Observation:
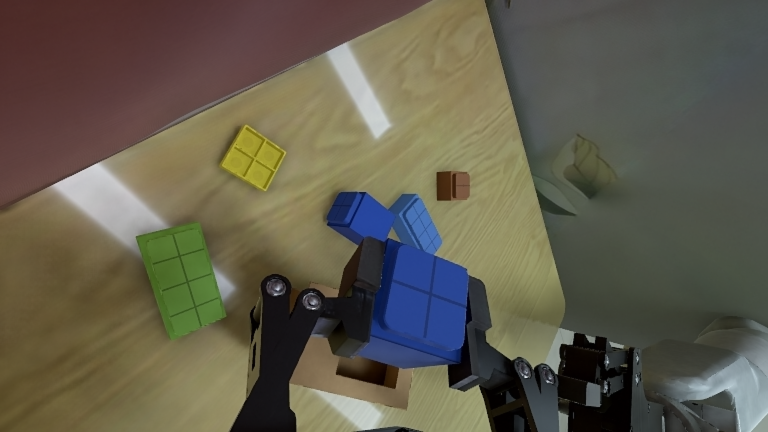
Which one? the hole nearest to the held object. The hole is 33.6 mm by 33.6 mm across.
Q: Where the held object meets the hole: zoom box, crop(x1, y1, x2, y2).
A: crop(280, 232, 480, 432)
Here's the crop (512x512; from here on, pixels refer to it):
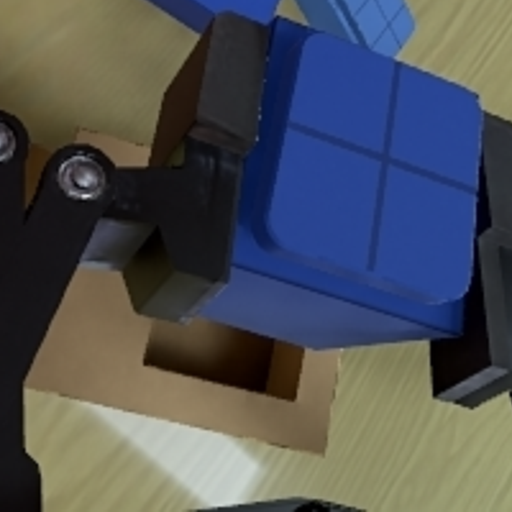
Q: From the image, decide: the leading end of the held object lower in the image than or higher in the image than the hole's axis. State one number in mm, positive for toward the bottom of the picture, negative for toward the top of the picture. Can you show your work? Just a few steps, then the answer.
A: Leading end at (249, 220), hole at (237, 299)
Gap along the axis ≈ 54.2 mm
Pushed straight in, it lands at (192, 248)
Its miss has a component of 50.1 px toward the top of the picture
Scale that way ≈ 4.91 px/mm
Offset = 50.1 / 4.91 = 10.2 mm
Answer: -10.2
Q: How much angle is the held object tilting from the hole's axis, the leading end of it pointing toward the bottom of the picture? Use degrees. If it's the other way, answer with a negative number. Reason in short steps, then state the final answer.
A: Leading end at (249, 220)
30 mm back along its center line: (334, 182)
If it were straight, that would be at (303, 194)
The difference has a component of 14.2 px toward the top of the picture
At about 7.91 px/mm, that's 14.2 / 7.91 = 1.8 mm
Its tail end leans asin(1.8 / 30) = 3° that way, so its leading end points toward the bottom of the picture
Answer: 3
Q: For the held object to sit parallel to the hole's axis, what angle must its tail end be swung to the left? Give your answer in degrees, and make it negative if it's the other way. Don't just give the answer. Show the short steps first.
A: Leading end at (249, 220)
30 mm back along its center line: (334, 182)
If it were straight, that would be at (303, 194)
The difference has a component of 32.3 px to the right
At about 7.35 px/mm, that's 32.3 / 7.35 = 4.4 mm
Its tail end leans asin(4.4 / 30) = 8° that way, so its leading end points to the left
Answer: 8
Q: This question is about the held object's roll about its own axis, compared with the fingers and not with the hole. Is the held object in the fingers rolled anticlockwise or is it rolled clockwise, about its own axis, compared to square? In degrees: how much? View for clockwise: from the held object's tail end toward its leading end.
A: 0°
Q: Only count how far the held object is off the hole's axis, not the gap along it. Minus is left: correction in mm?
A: 10.4 mm
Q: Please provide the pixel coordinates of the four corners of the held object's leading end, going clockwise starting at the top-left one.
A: (183, 98), (350, 157), (319, 351), (128, 295)
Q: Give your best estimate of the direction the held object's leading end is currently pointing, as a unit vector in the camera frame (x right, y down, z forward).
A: [-0.39, 0.43, 0.82]
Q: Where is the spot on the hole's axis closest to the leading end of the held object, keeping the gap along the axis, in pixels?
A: (312, 289)
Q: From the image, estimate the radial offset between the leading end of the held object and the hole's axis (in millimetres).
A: 14.6 mm
